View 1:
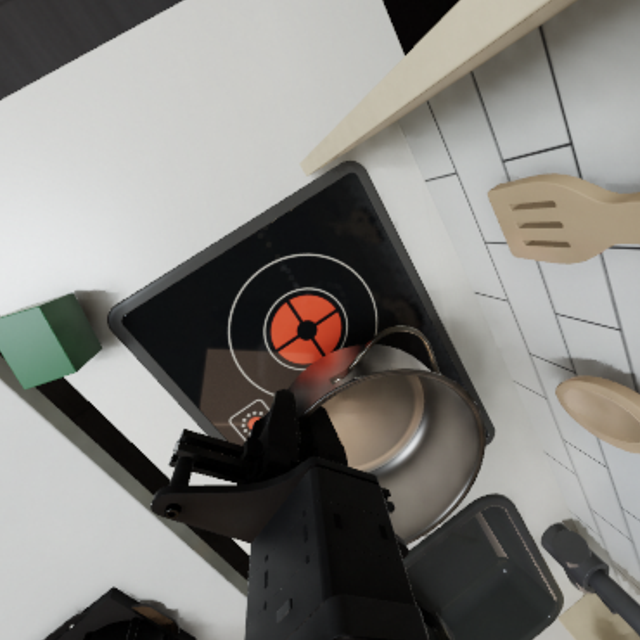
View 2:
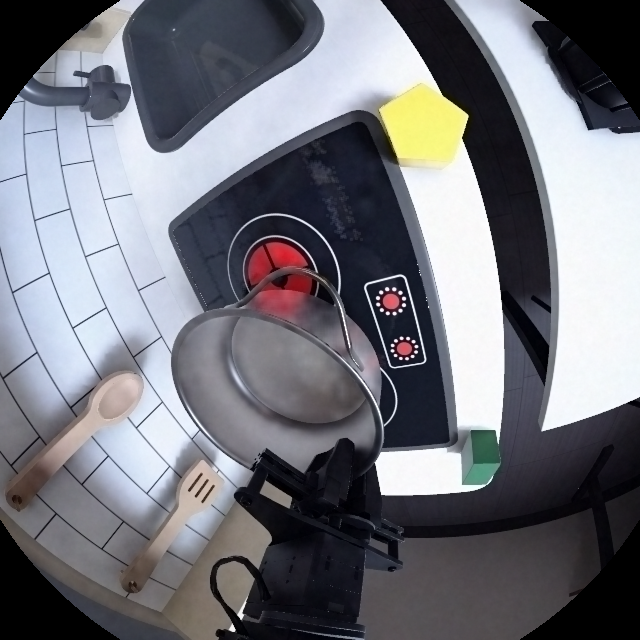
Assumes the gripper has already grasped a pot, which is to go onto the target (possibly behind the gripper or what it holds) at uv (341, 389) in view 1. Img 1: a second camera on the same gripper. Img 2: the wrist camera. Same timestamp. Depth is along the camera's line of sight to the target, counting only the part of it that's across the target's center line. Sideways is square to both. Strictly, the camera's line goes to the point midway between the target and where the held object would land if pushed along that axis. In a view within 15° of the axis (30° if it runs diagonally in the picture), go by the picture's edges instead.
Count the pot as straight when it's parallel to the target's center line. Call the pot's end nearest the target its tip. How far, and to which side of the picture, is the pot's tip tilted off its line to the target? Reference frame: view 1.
3.6° to the right
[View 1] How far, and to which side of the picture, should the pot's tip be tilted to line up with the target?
3.6° to the left
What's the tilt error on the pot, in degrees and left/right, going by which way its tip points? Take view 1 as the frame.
3.6° right
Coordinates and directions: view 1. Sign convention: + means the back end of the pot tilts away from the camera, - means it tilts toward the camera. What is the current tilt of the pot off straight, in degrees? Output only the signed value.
+3.0
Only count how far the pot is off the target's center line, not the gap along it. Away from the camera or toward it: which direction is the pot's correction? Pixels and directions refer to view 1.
Toward the camera.
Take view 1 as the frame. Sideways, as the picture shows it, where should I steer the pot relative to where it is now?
Further right
